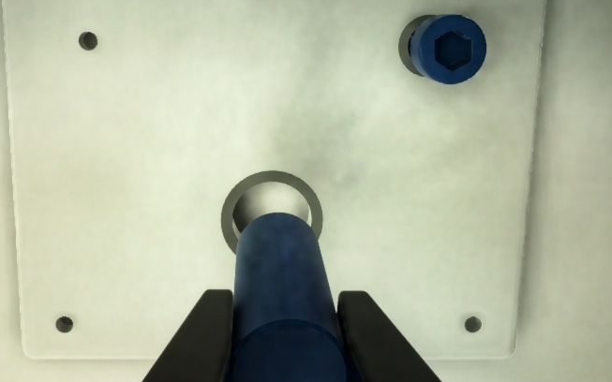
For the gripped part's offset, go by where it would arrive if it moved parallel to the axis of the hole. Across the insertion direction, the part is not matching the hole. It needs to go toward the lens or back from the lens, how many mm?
Toward the lens, 1.7 mm.
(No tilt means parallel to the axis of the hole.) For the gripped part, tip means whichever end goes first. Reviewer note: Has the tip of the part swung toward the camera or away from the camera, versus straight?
The tip has swung 1.9° toward the camera.
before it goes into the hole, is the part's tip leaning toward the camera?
yes
